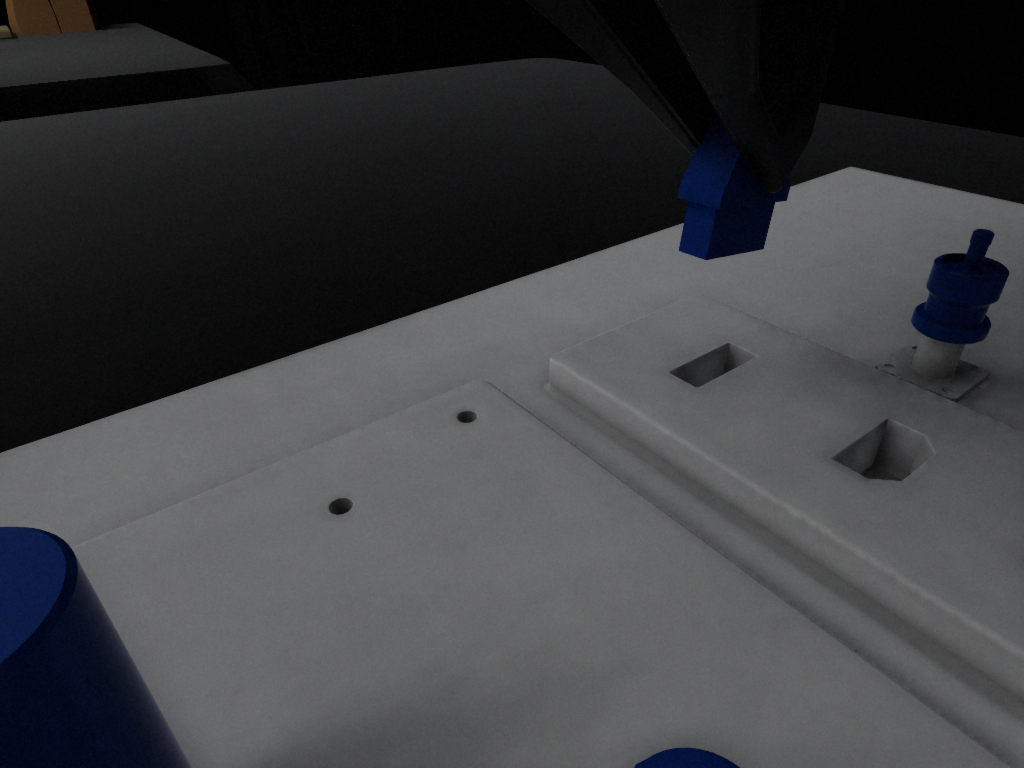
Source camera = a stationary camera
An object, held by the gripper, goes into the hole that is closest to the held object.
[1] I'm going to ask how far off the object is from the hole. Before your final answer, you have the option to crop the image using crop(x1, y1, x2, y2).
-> crop(510, 80, 900, 470)
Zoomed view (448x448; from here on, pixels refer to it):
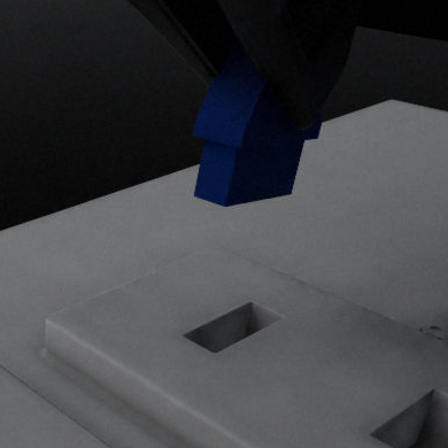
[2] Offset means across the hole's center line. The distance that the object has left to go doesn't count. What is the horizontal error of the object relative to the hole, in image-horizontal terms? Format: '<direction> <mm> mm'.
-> left 2 mm
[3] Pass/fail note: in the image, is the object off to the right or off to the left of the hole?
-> Off to the left
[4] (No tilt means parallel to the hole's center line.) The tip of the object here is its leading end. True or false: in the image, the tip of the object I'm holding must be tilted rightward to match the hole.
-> True
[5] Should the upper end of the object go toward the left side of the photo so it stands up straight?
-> Yes
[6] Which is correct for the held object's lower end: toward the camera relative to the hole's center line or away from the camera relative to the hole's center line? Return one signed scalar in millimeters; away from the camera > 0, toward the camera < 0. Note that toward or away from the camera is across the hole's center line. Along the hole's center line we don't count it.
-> 1
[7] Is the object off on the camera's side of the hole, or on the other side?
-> the other side
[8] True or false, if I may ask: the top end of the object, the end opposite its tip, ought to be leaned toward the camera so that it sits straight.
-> True
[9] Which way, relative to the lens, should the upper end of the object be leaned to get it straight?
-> Toward the lens
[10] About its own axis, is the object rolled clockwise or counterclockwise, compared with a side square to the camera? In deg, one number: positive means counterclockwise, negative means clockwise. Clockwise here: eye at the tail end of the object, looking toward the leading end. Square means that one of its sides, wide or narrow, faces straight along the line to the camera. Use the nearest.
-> -34
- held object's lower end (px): (243, 195)
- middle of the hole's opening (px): (234, 325)
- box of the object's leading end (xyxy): [193, 184, 291, 207]
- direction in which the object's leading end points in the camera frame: [-0.07, 0.89, 0.45]
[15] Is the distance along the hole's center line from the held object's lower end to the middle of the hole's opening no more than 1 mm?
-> no
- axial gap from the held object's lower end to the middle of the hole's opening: 25 mm
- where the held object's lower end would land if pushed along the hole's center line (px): (223, 321)
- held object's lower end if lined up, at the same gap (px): (255, 198)
